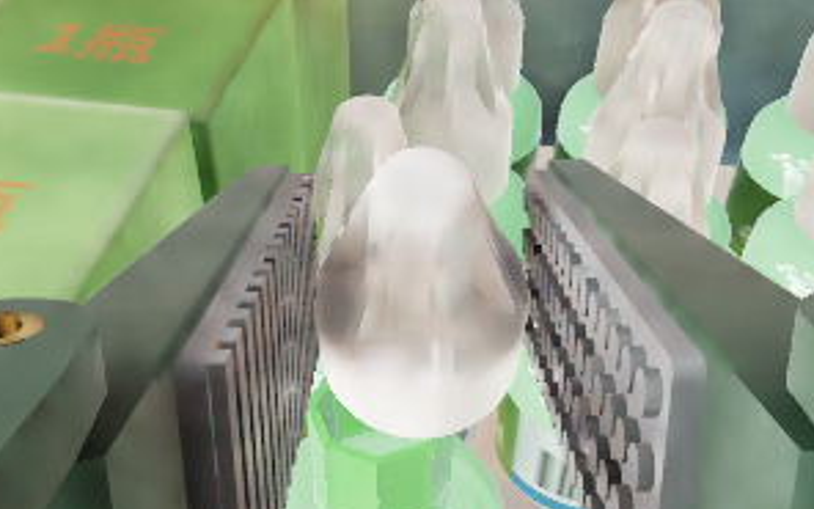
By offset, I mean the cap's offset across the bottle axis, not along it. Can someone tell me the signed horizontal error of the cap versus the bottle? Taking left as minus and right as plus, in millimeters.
+5.4 mm
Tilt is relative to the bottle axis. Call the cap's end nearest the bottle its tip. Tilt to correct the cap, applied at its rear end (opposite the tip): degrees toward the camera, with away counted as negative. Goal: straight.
-23°
